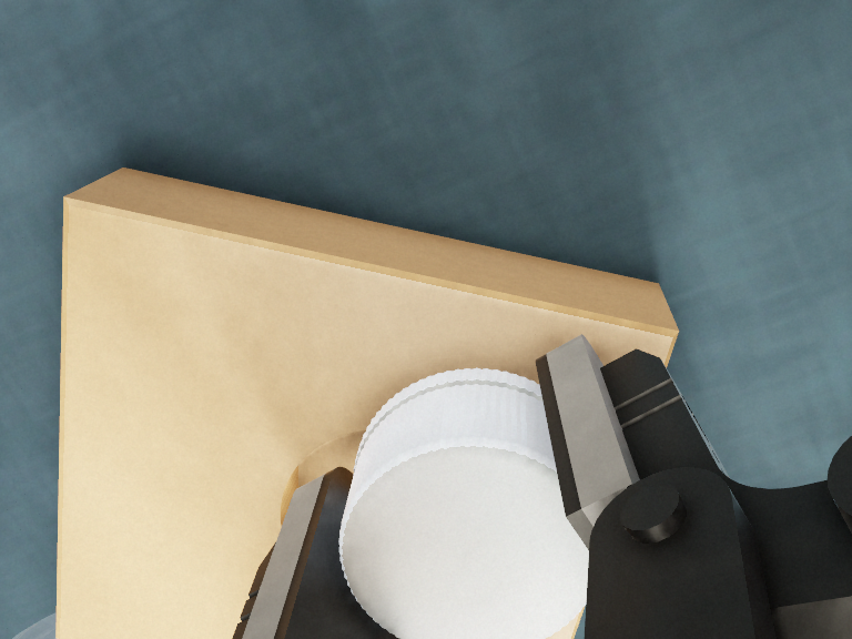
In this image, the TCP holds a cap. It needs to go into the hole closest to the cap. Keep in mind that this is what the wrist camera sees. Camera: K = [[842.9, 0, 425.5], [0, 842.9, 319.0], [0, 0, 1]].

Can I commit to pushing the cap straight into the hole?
No. Tilt the cap's tail end 4° left, pivoting on its leading end. Shift the cap 1.04 cm left and 1.59 cm away from the camera. Then guide it straight in.
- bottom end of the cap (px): (474, 473)
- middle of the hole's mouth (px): (391, 528)
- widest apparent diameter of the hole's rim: 226 px
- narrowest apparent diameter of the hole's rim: 184 px
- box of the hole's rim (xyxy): [280, 429, 504, 617]
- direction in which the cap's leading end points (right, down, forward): [0.04, -0.39, 0.92]
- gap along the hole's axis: 0.58 cm
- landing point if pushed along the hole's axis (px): (477, 450)
